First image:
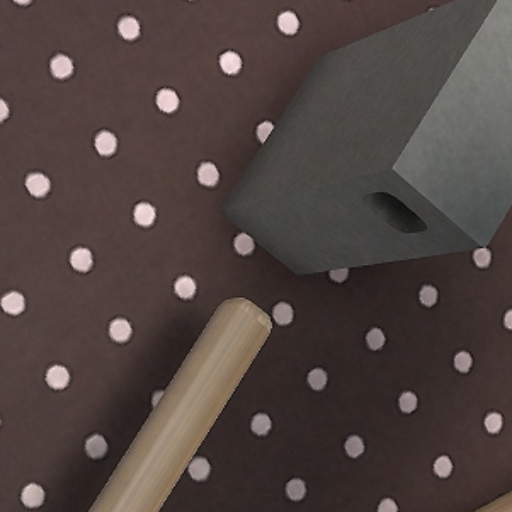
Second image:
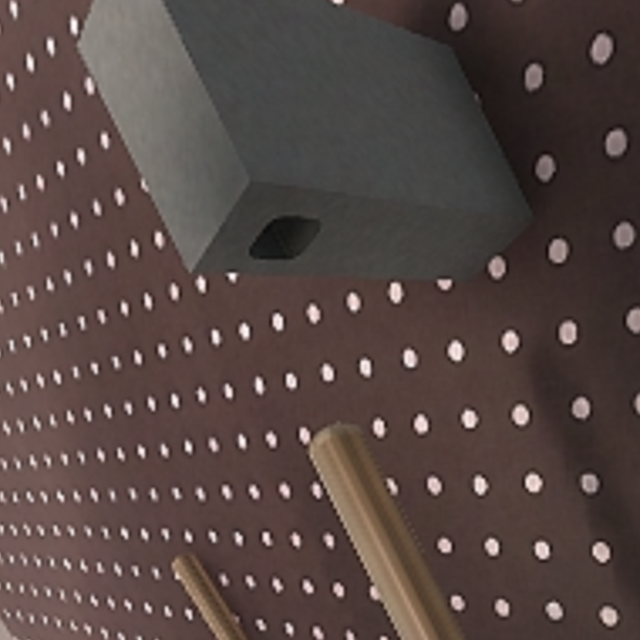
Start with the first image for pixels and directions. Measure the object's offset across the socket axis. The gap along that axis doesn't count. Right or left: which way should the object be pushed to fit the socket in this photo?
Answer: It should be pushed to the right.

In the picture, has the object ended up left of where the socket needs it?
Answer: Yes

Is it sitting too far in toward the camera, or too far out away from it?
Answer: Too far in toward the camera

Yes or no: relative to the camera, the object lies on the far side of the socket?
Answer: No

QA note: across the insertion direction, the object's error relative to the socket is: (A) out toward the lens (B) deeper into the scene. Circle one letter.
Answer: A
